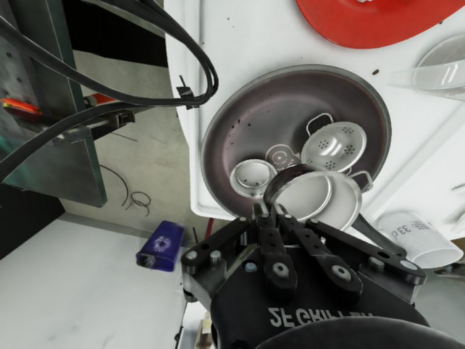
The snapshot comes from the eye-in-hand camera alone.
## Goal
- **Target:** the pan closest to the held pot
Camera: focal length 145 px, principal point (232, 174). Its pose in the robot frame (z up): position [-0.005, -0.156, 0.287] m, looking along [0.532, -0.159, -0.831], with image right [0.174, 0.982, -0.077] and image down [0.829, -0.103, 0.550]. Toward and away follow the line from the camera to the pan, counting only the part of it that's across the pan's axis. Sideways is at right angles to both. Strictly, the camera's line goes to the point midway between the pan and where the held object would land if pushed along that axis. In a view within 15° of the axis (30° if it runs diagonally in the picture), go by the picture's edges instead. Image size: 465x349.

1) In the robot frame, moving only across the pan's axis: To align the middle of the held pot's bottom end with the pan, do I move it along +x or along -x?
+x
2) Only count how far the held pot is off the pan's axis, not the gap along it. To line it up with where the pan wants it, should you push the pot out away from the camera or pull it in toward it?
Push out
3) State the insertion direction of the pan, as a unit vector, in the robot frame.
[0.00, 0.00, -1.00]
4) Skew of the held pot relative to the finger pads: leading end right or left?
Left
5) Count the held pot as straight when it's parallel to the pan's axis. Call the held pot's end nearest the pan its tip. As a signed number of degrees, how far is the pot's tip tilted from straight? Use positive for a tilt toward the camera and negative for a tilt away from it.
-5°
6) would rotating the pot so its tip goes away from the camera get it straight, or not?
no
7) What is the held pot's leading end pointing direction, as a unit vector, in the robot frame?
[0.13, -0.14, -0.98]
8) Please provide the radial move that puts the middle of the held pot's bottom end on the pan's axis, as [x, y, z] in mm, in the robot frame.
[17.6, 4.1, 0.0]
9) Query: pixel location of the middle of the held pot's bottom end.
(297, 195)
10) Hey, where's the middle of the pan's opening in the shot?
(285, 172)
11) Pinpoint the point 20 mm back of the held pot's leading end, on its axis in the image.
(304, 205)
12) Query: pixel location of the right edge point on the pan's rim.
(387, 133)
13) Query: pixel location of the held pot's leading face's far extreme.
(307, 218)
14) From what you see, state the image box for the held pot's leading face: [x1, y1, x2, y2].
[263, 164, 331, 221]
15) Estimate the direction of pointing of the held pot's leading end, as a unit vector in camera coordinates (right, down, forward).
[-0.03, -0.42, 0.91]
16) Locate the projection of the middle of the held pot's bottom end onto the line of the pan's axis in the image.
(299, 205)
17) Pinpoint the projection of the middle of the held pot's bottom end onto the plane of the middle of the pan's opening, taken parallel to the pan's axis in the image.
(283, 164)
